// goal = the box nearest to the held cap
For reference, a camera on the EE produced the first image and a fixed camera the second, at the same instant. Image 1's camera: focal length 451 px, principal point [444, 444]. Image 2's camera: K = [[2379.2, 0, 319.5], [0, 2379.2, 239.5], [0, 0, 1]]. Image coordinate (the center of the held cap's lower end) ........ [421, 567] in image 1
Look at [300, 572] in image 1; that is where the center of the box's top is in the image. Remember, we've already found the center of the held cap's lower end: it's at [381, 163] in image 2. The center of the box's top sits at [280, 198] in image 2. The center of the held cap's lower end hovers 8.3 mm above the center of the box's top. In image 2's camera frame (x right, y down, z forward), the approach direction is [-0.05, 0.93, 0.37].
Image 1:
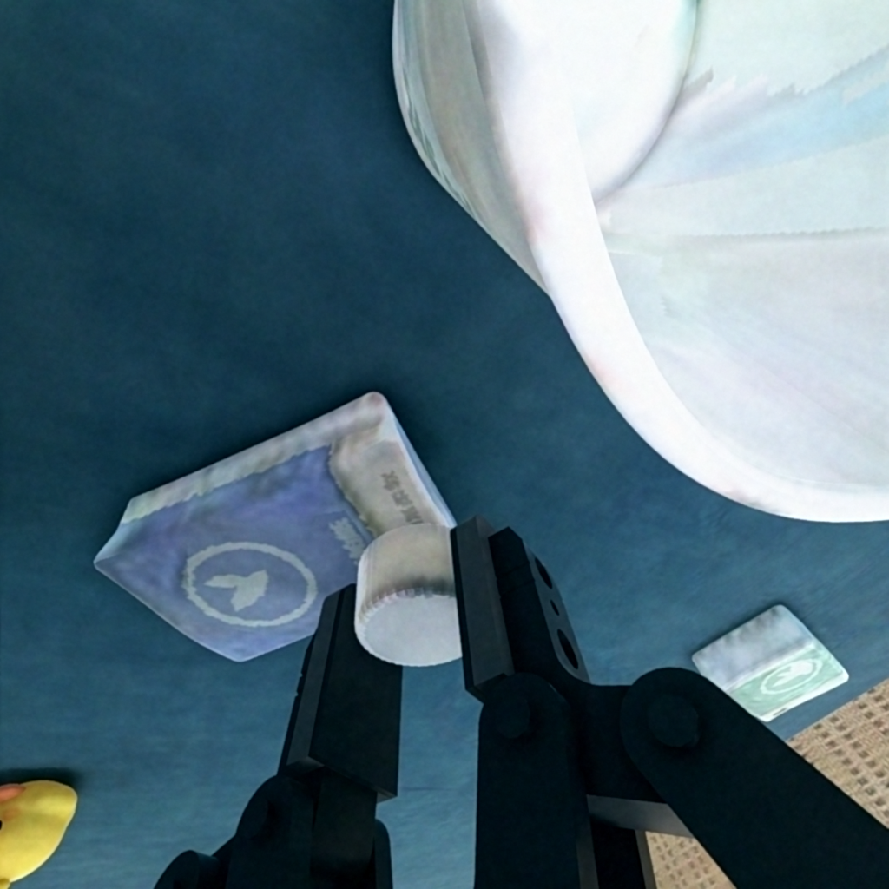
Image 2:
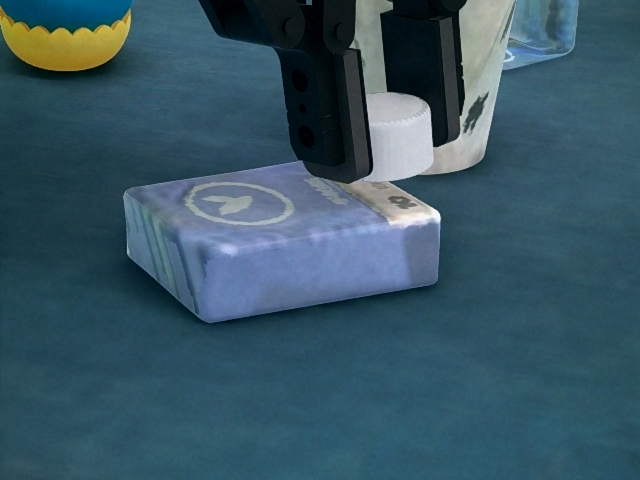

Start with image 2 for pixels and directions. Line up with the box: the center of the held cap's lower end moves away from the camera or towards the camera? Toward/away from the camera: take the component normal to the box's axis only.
Towards
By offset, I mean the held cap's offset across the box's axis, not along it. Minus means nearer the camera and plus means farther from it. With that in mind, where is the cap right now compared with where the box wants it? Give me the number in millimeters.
+10 mm
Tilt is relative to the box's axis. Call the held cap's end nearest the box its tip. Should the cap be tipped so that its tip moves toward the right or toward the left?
Its tip should move toward the left.
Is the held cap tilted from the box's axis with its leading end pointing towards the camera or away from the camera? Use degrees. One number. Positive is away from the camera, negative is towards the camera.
1
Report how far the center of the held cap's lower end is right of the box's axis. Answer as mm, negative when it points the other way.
28
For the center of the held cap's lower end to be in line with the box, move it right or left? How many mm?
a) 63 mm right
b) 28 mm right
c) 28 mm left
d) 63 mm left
c
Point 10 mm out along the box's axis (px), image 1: [297, 606]
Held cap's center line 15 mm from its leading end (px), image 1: [425, 623]
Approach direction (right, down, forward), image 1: [-0.19, -0.57, 0.80]
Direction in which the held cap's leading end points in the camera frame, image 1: [-0.09, -0.57, 0.81]
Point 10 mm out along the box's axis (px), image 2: [281, 165]
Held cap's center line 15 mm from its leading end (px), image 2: [378, 113]
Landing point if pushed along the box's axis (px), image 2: [379, 190]
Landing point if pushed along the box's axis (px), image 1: [416, 541]
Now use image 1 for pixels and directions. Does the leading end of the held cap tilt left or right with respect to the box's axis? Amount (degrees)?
Right, 6°
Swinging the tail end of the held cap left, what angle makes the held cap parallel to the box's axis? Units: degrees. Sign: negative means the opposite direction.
-6
